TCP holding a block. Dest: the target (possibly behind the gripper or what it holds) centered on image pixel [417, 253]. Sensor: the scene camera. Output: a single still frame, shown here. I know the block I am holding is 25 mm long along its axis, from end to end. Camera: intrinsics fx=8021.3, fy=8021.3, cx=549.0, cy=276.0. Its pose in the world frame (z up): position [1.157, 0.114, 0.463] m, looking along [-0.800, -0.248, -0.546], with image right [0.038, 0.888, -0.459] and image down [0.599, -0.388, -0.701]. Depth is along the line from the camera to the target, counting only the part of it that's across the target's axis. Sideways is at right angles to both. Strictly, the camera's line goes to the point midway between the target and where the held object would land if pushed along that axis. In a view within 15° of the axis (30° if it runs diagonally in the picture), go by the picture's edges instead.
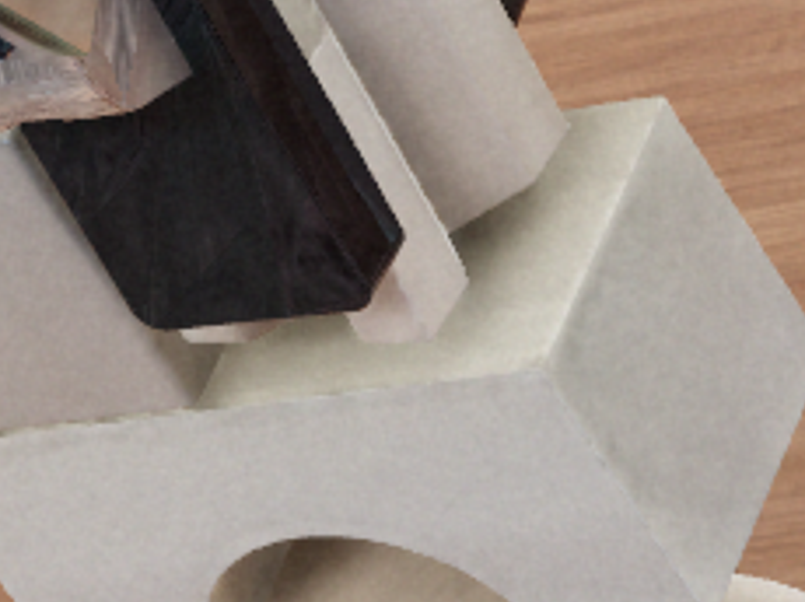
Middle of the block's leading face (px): x=377, y=235
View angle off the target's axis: 58°
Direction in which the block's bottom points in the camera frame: [0.41, 0.73, 0.54]
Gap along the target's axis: 5 mm

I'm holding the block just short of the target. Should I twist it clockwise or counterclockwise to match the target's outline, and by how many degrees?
Counterclockwise, 6 degrees.

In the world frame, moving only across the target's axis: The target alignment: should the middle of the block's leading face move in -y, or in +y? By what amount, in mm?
+y, 1 mm

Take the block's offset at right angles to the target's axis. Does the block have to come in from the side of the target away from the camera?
No

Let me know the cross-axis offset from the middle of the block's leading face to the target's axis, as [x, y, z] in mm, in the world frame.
[-2.8, 0.9, 0.0]

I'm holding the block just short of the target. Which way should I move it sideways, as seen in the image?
Right.

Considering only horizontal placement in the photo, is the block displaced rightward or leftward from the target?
It's displaced leftward.

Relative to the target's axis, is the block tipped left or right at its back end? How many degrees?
Right, 3°
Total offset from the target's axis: 3 mm
